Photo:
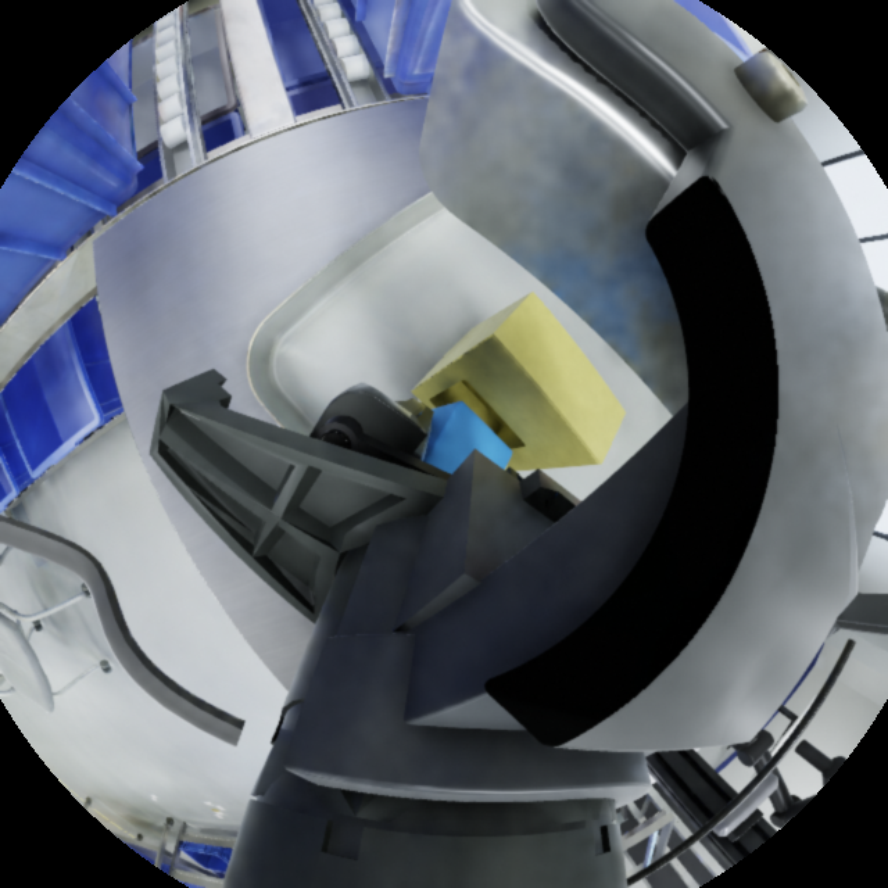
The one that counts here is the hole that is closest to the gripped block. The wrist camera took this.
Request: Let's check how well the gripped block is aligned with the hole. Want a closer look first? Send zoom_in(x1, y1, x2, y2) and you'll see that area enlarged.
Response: zoom_in(400, 300, 580, 480)
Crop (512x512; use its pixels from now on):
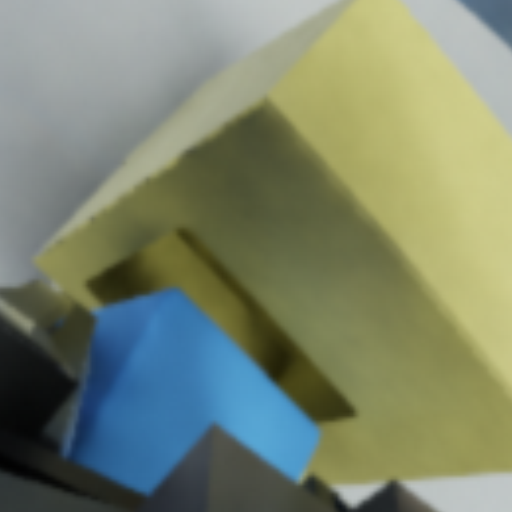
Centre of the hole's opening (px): [212, 344]
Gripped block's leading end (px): [187, 371]
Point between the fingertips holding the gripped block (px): [167, 443]
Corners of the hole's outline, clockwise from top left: [81, 283], [184, 224], [361, 416], [232, 437]
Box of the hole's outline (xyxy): [81, 224, 361, 437]
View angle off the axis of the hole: 63°
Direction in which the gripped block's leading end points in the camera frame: [0.47, -0.79, 0.39]
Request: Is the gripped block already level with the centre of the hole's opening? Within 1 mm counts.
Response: No
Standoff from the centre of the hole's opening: 6.8 mm
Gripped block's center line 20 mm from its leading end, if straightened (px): [117, 459]
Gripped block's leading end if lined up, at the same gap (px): [190, 373]
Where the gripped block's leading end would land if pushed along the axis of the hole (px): [209, 343]
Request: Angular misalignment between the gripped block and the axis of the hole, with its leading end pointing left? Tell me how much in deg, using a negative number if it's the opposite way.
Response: +8
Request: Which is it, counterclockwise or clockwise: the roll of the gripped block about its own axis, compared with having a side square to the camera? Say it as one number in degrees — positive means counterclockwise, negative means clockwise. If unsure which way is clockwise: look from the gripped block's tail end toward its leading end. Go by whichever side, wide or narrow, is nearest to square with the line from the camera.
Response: -29
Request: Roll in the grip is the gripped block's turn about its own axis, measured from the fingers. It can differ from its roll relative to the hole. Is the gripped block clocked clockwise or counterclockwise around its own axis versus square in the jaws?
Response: Clockwise
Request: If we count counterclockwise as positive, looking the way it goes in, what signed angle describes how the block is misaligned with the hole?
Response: -9°
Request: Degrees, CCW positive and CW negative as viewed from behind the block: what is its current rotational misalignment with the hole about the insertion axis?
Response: -9°
